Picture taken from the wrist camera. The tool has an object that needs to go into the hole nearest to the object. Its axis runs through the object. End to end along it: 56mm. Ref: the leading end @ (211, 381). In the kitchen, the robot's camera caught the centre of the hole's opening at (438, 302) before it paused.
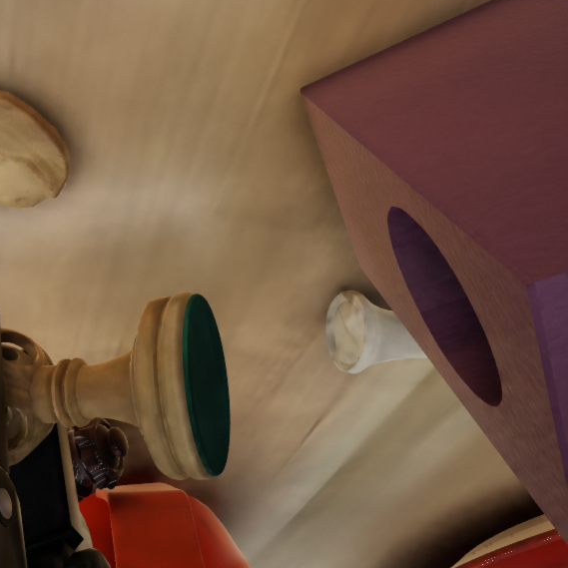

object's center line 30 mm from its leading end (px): (55, 391)
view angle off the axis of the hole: 78°
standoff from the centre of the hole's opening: 38 mm
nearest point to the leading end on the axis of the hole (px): (216, 377)
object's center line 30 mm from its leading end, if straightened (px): (56, 433)
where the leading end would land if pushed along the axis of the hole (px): (451, 300)
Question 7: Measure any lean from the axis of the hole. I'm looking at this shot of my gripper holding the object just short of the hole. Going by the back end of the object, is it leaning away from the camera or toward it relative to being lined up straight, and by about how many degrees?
Away from the camera, 6°
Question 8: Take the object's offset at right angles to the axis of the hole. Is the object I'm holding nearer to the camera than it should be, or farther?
It's nearer than it should be.
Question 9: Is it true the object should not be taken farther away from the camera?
No
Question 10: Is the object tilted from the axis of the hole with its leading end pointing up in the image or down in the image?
down
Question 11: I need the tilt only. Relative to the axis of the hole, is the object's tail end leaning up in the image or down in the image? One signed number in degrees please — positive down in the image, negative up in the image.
-14
